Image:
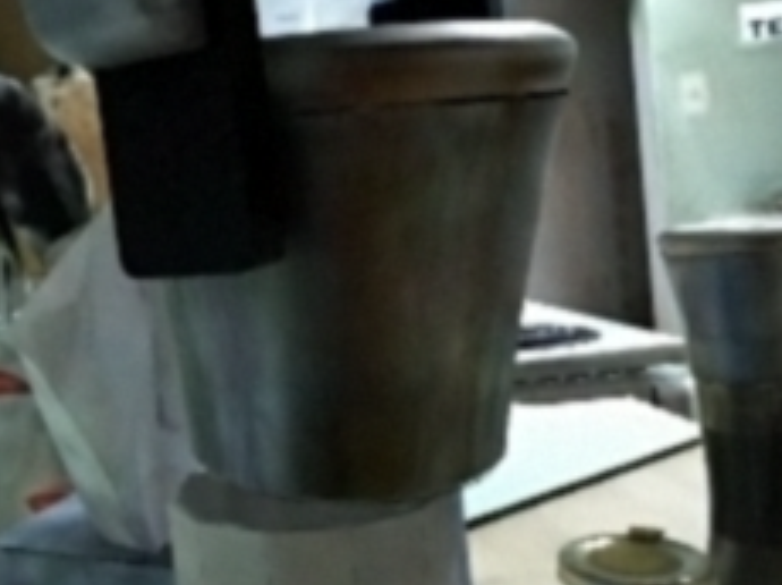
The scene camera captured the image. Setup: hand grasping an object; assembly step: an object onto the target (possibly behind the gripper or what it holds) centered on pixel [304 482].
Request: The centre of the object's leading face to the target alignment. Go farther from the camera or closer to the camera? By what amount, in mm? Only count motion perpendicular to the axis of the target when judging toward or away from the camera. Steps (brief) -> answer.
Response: Leading end at [341, 441], target at [304, 482]
Gap along the axis ≈ 4.6 mm
Pushed straight on, it lands at [344, 469]
Its miss has a component of 10.7 px farther from the camera
Scale that way ≈ 1.88 px/mm
Offset = 10.7 / 1.88 = 5.7 mm
Answer: Closer, 5.7 mm
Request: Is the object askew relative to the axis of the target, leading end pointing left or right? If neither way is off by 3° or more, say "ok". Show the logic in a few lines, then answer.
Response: Leading end at [341, 441]
50 mm back along its center line: [332, 122]
If it were straight, that would be at [309, 126]
The difference has a component of 21.9 px right
At about 6.76 px/mm, that's 21.9 / 6.76 = 3.2 mm
Its back end leans asin(3.2 / 50) = 4° that way, so its leading end points left
Answer: Left
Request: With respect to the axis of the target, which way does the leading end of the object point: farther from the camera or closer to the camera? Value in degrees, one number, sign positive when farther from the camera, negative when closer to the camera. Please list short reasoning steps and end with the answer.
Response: If it were straight, the object would be seen about 75° from end-on
It's seen about 69° from end-on
Its back end leans 75 - 69 = 6° closer to the camera, so its leading end points farther from the camera
Answer: 6
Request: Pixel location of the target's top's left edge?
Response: [168, 491]
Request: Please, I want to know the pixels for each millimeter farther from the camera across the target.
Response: 1.9
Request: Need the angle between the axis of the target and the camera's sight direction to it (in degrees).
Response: 73°
